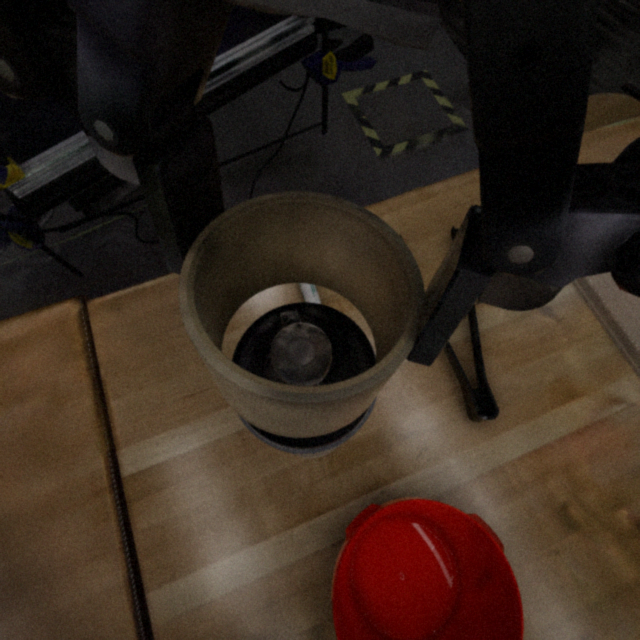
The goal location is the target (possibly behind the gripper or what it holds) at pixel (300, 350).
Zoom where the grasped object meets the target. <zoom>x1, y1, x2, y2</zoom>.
<zoom>120, 200, 420, 500</zoom>
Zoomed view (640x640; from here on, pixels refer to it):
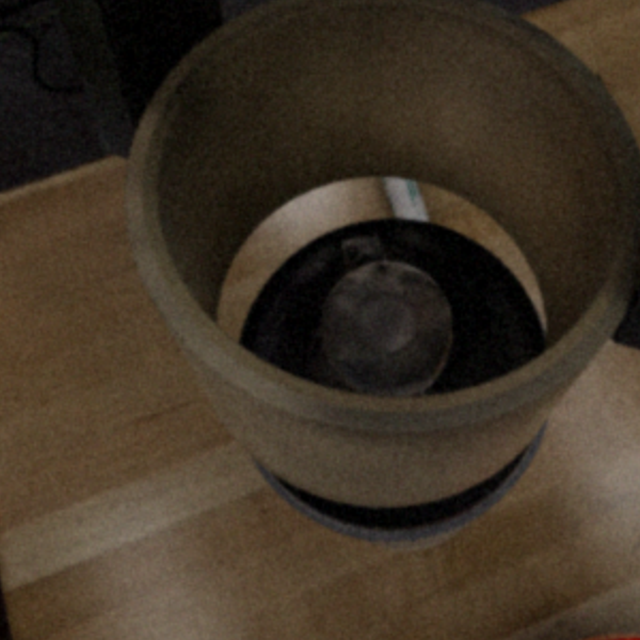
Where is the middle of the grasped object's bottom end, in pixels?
(384, 316)
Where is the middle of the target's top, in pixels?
(385, 320)
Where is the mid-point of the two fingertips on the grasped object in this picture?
(401, 221)
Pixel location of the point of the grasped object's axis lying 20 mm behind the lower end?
(388, 265)
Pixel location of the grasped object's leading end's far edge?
(357, 160)
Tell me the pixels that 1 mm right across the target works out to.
5.6
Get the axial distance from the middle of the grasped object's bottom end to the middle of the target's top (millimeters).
4.8
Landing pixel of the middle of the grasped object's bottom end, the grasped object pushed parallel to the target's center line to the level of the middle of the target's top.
(385, 324)
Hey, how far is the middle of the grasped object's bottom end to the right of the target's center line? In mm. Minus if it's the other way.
-0.1
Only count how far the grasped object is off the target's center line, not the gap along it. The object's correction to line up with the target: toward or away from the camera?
Away
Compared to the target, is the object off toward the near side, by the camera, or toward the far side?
Toward the near side, 0.6 mm.
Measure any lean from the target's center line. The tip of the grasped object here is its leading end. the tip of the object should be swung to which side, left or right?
right
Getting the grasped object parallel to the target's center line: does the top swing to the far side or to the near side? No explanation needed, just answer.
near side
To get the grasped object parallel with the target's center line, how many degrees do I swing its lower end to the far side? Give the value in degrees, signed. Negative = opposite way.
5
